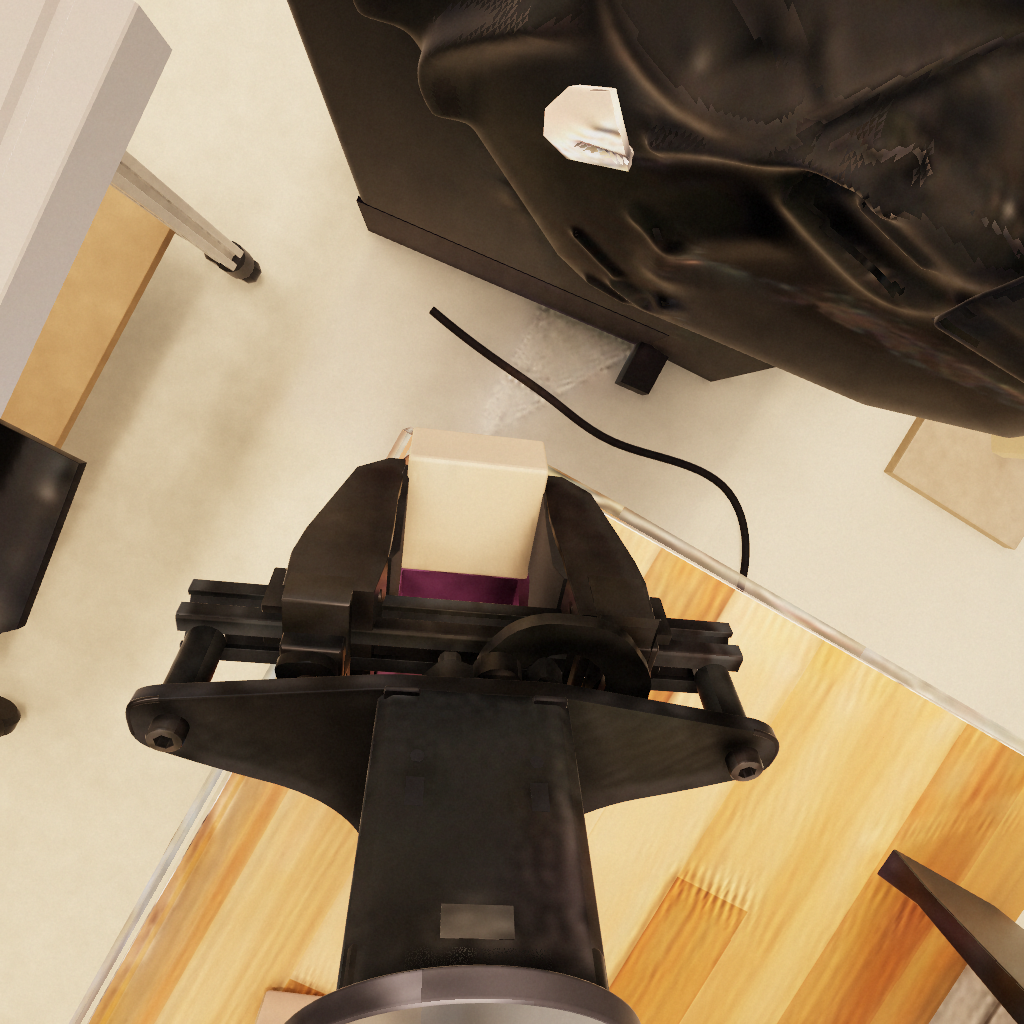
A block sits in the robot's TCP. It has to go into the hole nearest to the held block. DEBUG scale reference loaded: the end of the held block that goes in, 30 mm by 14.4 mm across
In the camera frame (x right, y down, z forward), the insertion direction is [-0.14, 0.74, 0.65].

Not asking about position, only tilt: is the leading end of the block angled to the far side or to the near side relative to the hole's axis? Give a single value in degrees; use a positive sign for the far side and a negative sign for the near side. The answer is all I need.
-7
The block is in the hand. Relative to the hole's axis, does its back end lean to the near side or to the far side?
Far side
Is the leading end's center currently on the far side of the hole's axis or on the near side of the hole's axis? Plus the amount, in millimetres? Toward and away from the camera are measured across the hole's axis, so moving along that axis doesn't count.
0 mm
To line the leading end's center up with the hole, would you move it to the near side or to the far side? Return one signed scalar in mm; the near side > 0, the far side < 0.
0
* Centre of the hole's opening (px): [459, 596]
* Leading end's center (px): [464, 557]
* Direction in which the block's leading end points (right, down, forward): [-0.15, 0.82, 0.55]
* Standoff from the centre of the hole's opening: 14 mm
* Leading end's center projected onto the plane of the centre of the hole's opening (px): [459, 594]
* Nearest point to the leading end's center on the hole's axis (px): [465, 558]
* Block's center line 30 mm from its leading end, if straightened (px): [478, 459]
